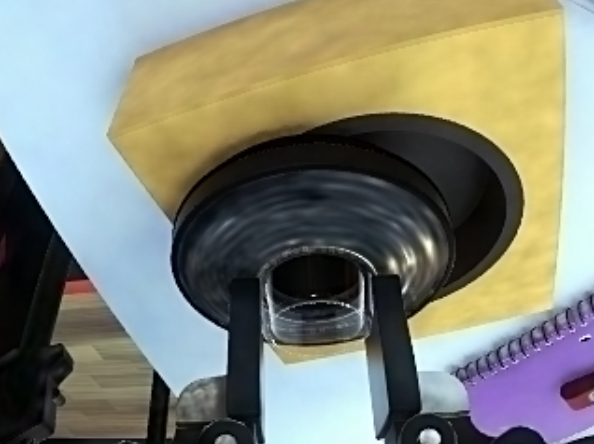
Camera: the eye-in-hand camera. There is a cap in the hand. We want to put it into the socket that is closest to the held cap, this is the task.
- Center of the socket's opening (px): (378, 234)
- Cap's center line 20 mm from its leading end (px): (315, 287)
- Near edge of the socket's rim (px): (374, 131)
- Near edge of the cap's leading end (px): (294, 134)
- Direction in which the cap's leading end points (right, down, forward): [-0.05, -0.76, 0.64]
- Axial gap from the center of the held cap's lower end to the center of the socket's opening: 1.8 mm
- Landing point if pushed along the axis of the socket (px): (311, 226)
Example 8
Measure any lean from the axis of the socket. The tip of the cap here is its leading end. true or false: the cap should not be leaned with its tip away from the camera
true
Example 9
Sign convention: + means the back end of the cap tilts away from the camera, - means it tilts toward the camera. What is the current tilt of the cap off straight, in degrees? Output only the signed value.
-2
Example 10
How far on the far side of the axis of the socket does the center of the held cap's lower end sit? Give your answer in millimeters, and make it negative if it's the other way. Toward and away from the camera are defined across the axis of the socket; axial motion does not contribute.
-6.8
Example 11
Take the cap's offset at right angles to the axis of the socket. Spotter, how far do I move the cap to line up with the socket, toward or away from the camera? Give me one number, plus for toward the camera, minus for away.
-6.8 mm
